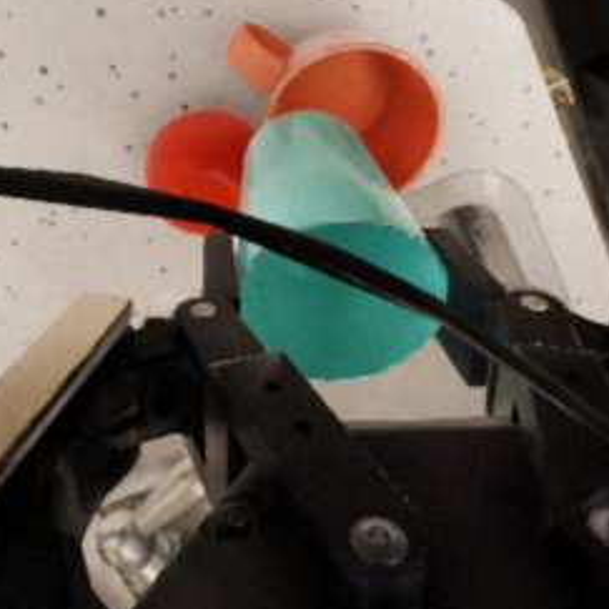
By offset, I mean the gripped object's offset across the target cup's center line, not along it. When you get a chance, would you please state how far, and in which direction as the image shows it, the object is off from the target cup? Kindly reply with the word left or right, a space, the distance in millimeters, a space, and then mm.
left 17.3 mm
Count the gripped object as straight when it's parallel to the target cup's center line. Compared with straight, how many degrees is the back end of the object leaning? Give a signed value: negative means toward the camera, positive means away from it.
+4°
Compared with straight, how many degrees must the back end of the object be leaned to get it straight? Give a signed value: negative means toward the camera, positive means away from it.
-4°
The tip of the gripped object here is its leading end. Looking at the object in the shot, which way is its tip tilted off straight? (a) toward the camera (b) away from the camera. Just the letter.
a
